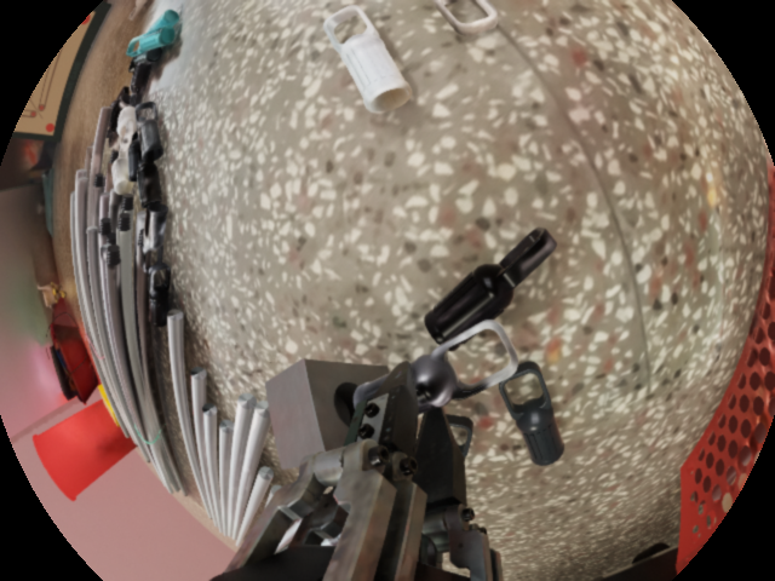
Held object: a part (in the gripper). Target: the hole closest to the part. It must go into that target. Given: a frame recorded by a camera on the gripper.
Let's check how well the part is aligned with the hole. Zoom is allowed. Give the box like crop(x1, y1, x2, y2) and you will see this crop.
crop(250, 210, 570, 530)
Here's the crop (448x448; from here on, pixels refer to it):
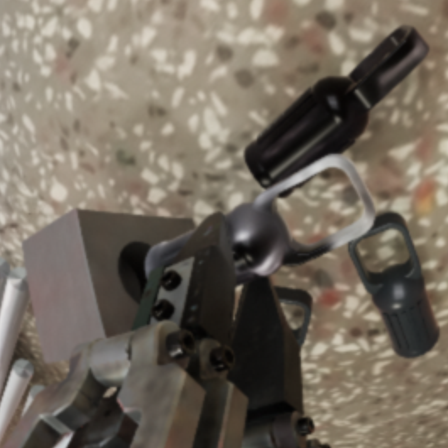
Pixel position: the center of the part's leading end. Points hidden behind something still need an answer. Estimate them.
(168, 277)
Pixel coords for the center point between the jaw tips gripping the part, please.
(237, 243)
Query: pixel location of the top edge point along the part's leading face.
(154, 245)
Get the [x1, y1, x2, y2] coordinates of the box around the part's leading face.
[144, 245, 189, 310]
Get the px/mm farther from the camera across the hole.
1.7
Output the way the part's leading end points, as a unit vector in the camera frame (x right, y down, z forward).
[-0.79, 0.51, 0.34]
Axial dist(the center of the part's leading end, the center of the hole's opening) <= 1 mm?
No
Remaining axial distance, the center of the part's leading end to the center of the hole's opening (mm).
8.6 mm
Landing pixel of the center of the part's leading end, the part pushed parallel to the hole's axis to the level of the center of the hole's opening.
(152, 283)
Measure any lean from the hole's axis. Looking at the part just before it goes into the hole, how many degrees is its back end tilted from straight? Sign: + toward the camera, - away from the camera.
-5°
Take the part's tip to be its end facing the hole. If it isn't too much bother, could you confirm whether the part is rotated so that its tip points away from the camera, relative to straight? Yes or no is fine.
No
